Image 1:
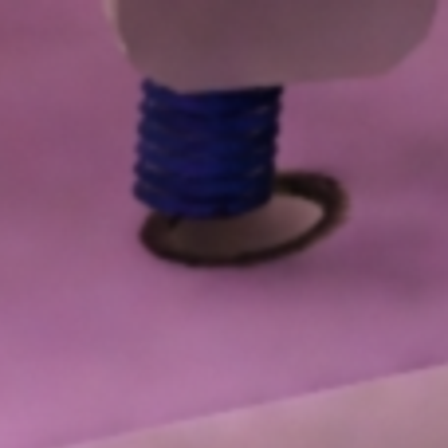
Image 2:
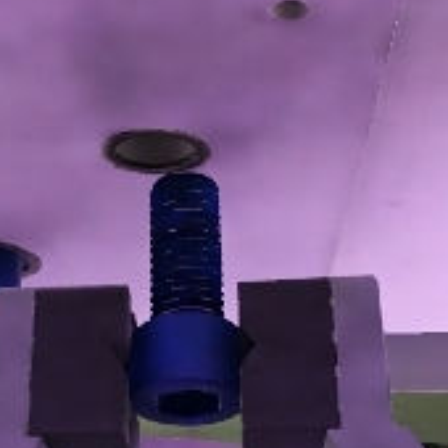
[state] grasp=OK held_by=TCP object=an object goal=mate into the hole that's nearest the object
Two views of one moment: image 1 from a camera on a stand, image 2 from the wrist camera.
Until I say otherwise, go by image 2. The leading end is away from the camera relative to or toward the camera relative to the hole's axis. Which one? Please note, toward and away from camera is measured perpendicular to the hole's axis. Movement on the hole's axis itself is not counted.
away
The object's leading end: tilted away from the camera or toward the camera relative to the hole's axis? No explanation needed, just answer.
away
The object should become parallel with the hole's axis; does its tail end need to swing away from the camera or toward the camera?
away
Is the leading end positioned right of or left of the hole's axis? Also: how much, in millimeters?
3.5 mm right
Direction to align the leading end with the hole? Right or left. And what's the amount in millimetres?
3.5 mm left
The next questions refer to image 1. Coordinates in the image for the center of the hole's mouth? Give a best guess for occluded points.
(245, 218)
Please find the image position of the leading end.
(202, 194)
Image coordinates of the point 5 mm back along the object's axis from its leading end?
(209, 114)
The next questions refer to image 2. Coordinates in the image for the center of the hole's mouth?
(154, 152)
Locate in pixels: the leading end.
(184, 188)
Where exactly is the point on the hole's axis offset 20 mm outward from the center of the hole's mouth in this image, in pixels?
(153, 317)
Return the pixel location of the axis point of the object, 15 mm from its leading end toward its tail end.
(184, 298)
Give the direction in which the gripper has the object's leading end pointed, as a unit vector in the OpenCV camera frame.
[0.01, -0.87, 0.49]
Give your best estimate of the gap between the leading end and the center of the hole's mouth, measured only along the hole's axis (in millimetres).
3.6
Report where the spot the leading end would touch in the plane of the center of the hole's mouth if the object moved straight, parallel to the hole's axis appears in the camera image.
(184, 160)
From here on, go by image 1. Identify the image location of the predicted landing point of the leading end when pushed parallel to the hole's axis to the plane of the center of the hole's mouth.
(212, 249)
